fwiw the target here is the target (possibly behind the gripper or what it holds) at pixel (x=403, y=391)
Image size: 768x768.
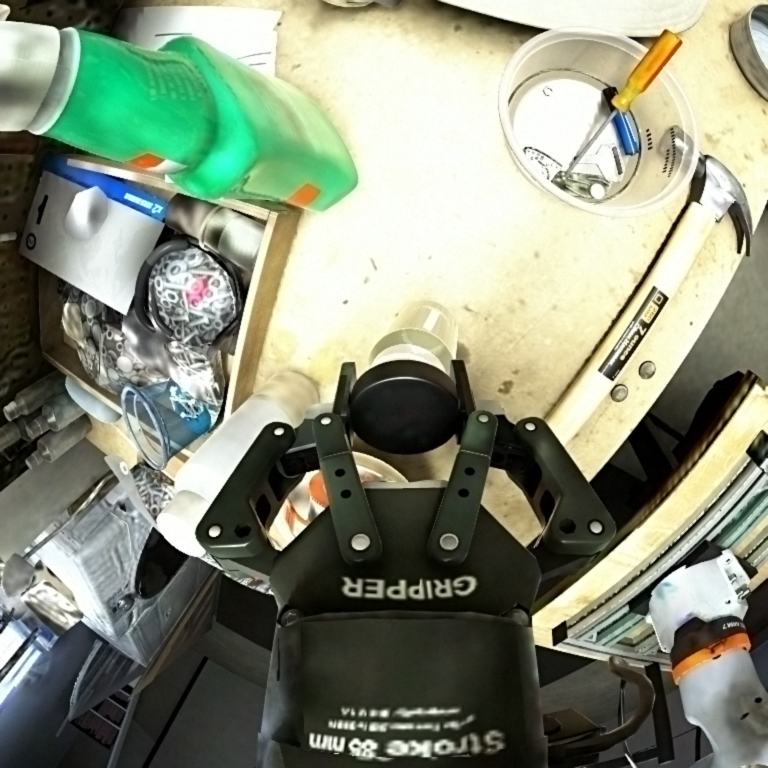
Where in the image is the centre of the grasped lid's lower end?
(405, 402)
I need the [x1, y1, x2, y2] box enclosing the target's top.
[363, 352, 445, 427]
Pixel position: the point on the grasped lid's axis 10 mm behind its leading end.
(404, 418)
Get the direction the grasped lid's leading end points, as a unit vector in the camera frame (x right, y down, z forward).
[0.06, -0.66, 0.75]
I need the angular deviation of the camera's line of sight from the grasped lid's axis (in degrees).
43.8°
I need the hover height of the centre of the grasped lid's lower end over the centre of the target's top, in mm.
9.5 mm
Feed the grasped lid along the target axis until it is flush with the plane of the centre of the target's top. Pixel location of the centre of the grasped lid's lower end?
(408, 393)
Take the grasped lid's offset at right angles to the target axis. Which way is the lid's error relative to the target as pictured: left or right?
Right
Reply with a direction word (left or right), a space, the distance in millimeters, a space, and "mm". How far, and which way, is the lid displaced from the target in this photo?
right 2.2 mm
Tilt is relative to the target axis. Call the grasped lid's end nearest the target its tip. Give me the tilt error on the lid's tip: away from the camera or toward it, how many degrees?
Toward the camera, 13.2°
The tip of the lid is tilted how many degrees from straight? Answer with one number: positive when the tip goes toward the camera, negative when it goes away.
+13.2°
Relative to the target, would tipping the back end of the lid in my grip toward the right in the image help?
No
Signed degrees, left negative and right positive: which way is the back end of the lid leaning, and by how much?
+12.0°
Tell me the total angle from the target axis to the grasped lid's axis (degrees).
17.8°
